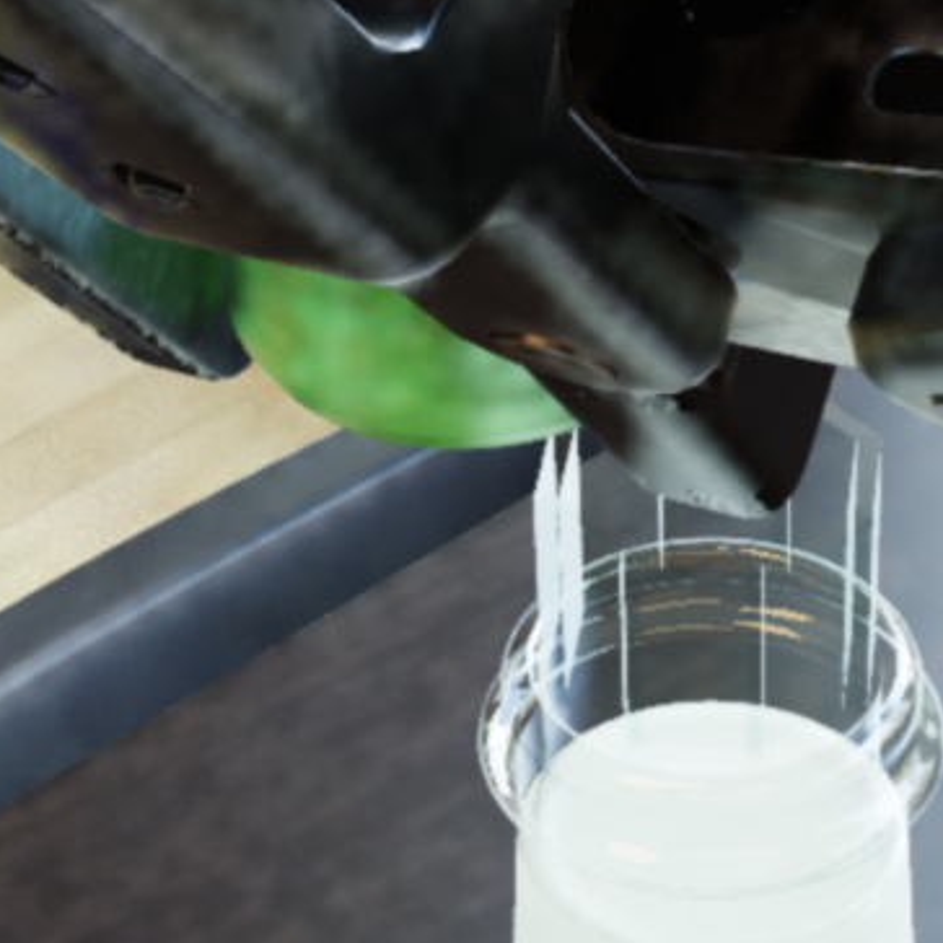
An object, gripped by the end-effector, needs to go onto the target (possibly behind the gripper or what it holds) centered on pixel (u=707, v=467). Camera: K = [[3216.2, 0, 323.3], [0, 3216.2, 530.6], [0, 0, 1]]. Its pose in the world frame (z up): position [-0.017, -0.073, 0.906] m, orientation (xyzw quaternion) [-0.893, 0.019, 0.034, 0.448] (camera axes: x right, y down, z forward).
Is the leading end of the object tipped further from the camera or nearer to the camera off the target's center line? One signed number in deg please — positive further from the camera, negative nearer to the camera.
9
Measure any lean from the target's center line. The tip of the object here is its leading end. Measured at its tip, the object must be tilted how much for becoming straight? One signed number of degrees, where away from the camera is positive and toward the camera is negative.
-9°
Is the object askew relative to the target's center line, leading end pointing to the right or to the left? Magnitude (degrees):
1 degree right
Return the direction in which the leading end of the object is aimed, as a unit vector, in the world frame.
[0.02, 0.16, -0.99]
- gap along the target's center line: 19.5 mm
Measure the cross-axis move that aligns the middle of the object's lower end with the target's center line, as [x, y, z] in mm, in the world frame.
[12.7, 9.5, 0.0]
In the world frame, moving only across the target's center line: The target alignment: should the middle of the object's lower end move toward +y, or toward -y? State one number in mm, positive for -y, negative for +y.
-9.5
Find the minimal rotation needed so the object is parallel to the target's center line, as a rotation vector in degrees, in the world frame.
[-9, 1, 0]
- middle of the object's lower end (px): [475, 283]
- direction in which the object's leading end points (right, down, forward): [0.09, 0.69, 0.71]
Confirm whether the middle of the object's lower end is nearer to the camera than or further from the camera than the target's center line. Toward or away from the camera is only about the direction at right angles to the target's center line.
nearer
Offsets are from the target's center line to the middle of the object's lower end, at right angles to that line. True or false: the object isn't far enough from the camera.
True
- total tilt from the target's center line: 9 degrees
